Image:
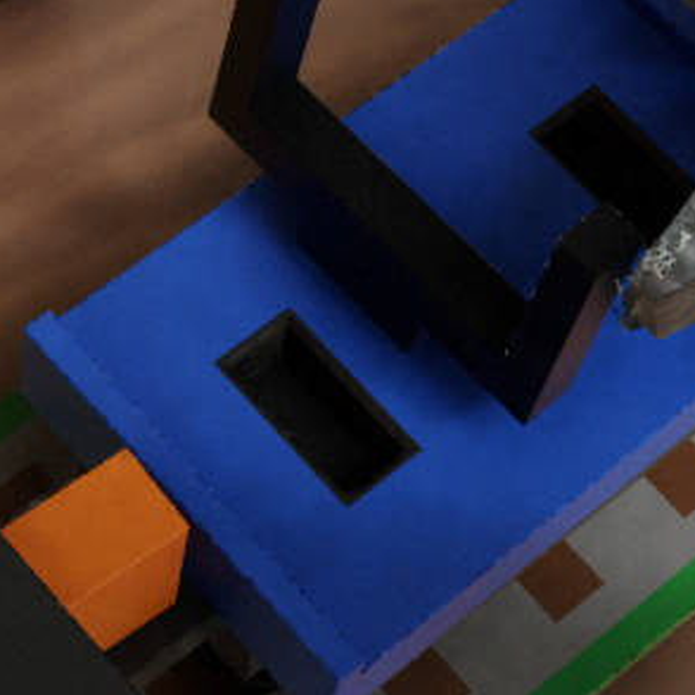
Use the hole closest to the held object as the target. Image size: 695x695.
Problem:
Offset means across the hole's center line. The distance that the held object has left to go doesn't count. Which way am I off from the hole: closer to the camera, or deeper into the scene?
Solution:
Deeper into the scene.
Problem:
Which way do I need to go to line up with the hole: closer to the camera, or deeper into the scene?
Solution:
Closer to the camera.
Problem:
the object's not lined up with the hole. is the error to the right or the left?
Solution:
to the right
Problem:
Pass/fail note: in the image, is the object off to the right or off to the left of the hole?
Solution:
Off to the right
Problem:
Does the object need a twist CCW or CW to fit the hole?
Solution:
It needs a 2° twist CW.
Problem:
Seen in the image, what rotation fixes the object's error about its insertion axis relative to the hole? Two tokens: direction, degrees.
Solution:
clockwise 2
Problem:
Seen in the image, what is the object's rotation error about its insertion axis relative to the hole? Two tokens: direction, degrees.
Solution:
anticlockwise 2
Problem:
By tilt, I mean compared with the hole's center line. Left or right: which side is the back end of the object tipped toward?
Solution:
Right
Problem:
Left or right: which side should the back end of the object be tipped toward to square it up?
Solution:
Left
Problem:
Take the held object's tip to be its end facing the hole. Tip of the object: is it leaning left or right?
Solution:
Left.
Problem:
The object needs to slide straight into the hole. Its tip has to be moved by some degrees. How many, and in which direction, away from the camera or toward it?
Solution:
3 degrees, away from the camera.
